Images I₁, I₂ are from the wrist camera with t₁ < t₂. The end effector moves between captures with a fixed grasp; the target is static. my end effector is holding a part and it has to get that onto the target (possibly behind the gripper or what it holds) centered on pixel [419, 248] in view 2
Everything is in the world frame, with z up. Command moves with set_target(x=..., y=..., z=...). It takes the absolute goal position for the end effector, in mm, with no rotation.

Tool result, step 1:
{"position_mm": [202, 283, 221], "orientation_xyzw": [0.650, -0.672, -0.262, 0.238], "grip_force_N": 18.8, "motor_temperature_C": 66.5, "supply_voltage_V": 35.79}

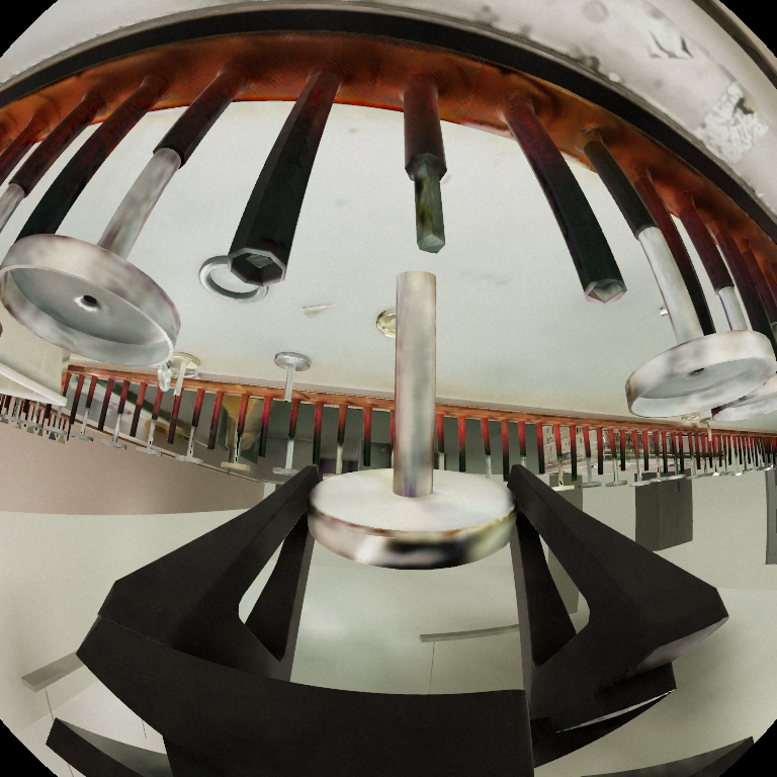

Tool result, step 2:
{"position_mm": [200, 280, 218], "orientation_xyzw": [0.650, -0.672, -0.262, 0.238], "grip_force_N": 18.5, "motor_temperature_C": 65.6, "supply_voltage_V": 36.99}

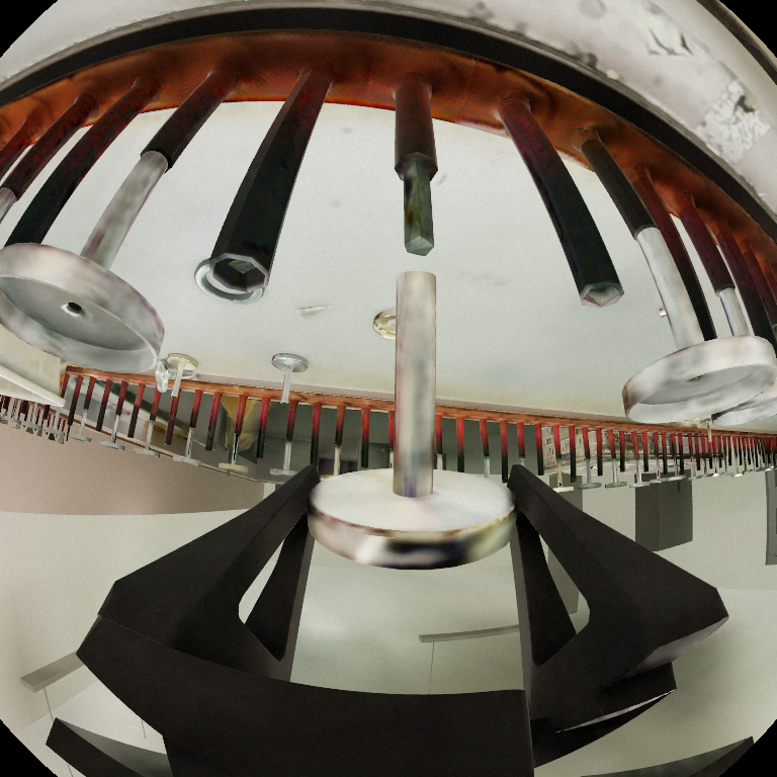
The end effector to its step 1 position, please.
set_target(x=202, y=283, z=221)

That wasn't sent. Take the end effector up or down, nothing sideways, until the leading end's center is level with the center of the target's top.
set_target(x=200, y=280, z=214)
